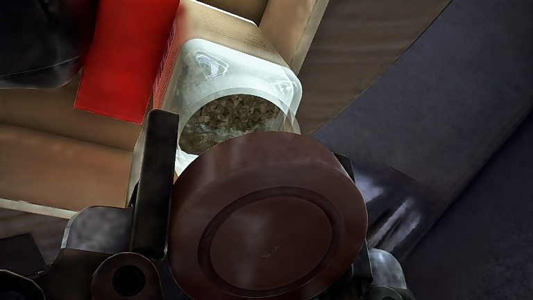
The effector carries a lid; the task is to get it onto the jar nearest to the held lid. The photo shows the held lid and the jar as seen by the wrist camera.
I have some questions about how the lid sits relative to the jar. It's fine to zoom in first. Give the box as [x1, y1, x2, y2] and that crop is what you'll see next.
[80, 0, 380, 300]
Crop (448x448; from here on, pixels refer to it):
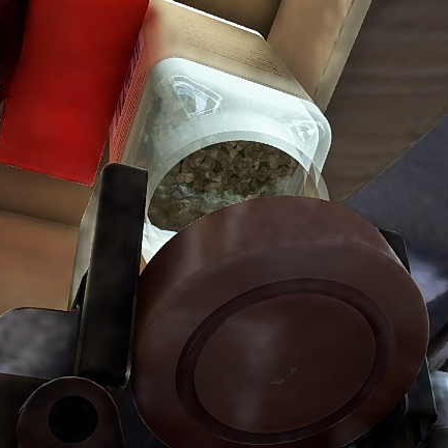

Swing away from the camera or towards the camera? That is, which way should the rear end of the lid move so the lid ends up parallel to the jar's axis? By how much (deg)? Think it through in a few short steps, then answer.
Leading end at [268, 314]
10 mm back along its center line: [283, 357]
If it were straight, that would be at [281, 354]
The difference has a component of 3.5 px away from the camera
At about 5.22 px/mm, that's 3.5 / 5.22 = 0.7 mm
Its rear end leans asin(0.7 / 10) = 4° that way, so its leading end points towards the camera
=> towards, 4 degrees

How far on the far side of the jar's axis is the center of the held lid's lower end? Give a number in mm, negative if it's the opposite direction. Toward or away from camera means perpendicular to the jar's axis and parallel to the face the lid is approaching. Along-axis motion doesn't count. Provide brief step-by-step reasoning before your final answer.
Leading end at [268, 314], jar at [235, 223]
Gap along the axis ≈ 30.3 mm
Pushed straight on, it lands at [238, 225]
Its miss has a component of 2.7 px away from the camera
Scale that way ≈ 4.43 px/mm
Offset = 2.7 / 4.43 = 0.6 mm
=> 0.6
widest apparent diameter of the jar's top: 196 px
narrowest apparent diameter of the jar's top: 171 px
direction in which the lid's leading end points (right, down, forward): [-0.23, -0.52, 0.82]
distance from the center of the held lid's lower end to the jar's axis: 0.7 mm
